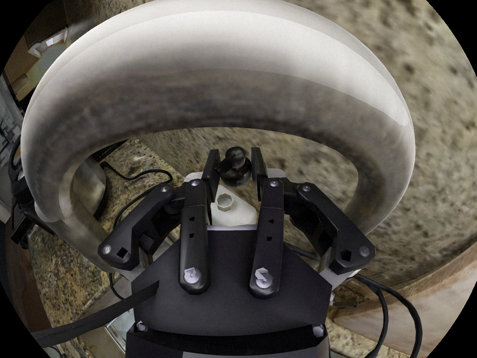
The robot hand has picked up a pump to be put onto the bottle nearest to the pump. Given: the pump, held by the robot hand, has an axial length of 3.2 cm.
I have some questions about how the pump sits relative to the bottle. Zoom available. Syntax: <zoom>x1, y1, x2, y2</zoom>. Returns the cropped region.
<zoom>170, 120, 280, 230</zoom>
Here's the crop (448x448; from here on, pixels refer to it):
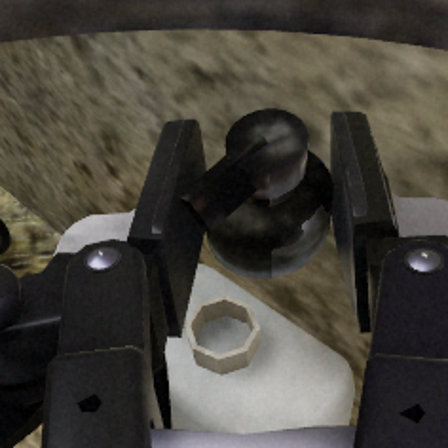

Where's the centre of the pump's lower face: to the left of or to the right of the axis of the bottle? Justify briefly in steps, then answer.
Leading end at (268, 226), bottle at (221, 326)
Gap along the axis ≈ 49.8 mm
Pushed straight on, it lands at (272, 346)
Its miss has a component of 48.4 px to the right
Scale that way ≈ 3.82 px/mm
Offset = 48.4 / 3.82 = 12.7 mm
Answer: right

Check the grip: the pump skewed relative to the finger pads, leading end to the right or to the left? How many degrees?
2° left

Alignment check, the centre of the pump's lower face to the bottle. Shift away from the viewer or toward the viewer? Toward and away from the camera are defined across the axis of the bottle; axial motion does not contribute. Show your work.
Leading end at (268, 226), bottle at (221, 326)
Gap along the axis ≈ 49.8 mm
Pushed straight on, it lands at (272, 346)
Its miss has a component of 24.8 px toward the viewer
Scale that way ≈ 3.29 px/mm
Offset = 24.8 / 3.29 = 7.5 mm
Answer: away

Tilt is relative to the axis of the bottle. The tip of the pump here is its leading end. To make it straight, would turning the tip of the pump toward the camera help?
Yes
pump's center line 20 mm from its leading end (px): (267, 172)
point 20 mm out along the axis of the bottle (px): (215, 283)
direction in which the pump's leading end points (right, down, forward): [0.00, 0.46, 0.89]
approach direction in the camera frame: [0.01, 0.61, 0.79]
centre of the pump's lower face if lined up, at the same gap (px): (204, 203)
